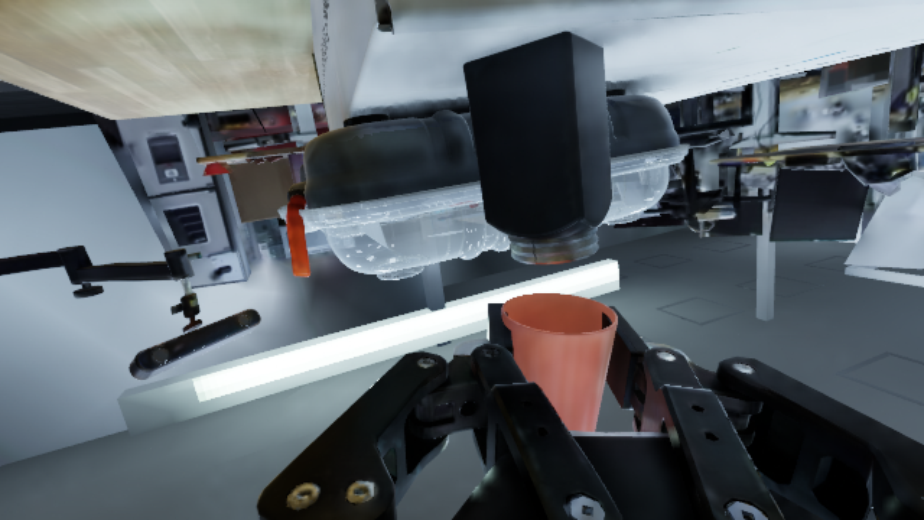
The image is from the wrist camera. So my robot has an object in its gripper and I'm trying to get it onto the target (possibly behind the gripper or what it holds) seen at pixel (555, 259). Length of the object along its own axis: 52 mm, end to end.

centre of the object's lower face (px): [558, 309]
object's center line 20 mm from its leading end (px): [555, 361]
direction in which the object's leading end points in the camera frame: [0.00, -0.97, -0.23]
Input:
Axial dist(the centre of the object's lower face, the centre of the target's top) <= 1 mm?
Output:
no
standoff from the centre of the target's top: 16.9 mm
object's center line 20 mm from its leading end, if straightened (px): [563, 360]
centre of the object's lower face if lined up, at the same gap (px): [559, 304]
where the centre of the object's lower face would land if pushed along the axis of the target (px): [553, 263]
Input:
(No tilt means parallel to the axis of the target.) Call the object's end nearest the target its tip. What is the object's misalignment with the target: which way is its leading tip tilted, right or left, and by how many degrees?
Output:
Right, 8.0 degrees
